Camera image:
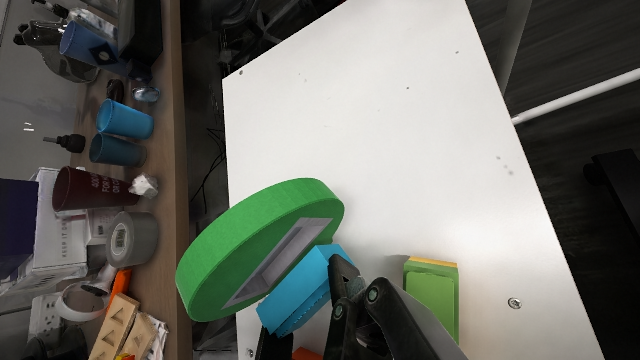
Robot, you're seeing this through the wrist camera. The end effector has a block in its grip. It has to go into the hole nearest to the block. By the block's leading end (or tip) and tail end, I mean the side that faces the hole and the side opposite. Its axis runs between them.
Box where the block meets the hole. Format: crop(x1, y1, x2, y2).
crop(200, 170, 380, 350)
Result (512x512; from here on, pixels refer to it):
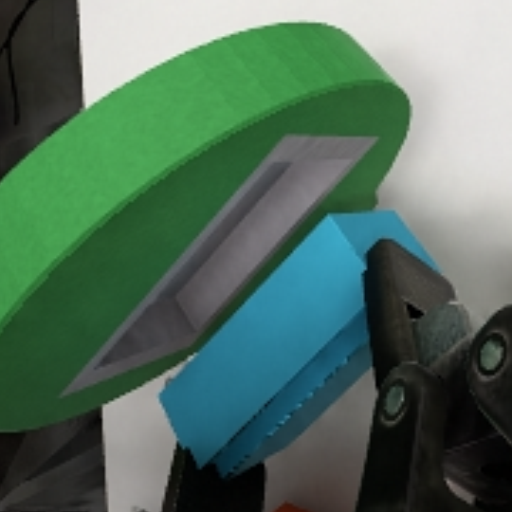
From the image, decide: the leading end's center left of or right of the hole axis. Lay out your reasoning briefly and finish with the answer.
Leading end at (280, 299), hole at (229, 259)
Gap along the axis ≈ 14.3 mm
Pushed straight in, it lands at (247, 252)
Its miss has a component of 18.7 px right
Scale that way ≈ 4.19 px/mm
Offset = 18.7 / 4.19 = 4.5 mm
Answer: right
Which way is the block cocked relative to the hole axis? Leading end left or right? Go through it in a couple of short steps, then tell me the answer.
Leading end at (280, 299)
20 mm back along its center line: (325, 373)
If it were straight, that would be at (329, 370)
The difference has a component of 5.0 px left
At about 4.56 px/mm, that's 5.0 / 4.56 = 1.1 mm
Its tail end leans asin(1.1 / 20) = 3° that way, so its leading end points right
Answer: right
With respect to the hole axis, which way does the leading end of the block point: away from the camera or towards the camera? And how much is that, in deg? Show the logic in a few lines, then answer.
If it were straight, the block would be seen about 77° from end-on
It's seen about 74° from end-on
Its tail end leans 77 - 74 = 3° towards the camera, so its leading end points away from the camera
Answer: 3 deg away
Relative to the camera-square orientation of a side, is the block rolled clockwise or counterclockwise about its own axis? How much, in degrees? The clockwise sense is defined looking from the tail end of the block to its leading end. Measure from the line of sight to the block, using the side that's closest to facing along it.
34 deg counterclockwise
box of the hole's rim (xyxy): [91, 158, 353, 370]
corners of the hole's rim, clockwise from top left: (273, 162), (353, 158), (197, 331), (91, 370)
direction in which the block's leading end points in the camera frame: [-0.57, -0.65, 0.51]
